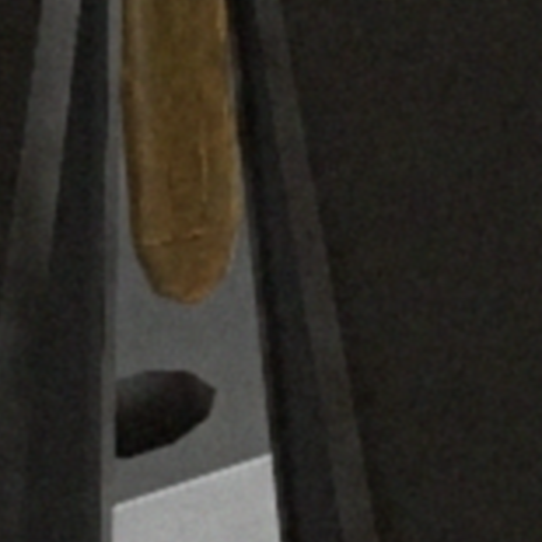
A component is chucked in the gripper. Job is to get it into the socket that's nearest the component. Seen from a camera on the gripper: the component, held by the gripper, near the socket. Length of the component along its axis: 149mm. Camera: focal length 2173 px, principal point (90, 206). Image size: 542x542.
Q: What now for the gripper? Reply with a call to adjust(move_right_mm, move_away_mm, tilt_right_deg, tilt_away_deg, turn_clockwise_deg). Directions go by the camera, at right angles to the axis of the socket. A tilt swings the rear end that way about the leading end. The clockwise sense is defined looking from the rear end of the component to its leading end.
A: adjust(-6.7, 3.4, -5, 1, 0)
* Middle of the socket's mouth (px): (139, 413)
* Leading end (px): (191, 294)
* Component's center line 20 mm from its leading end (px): (179, 143)
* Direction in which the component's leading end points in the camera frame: [0.08, 0.53, 0.84]
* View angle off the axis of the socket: 27°
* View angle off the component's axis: 30°
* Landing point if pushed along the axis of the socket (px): (227, 424)
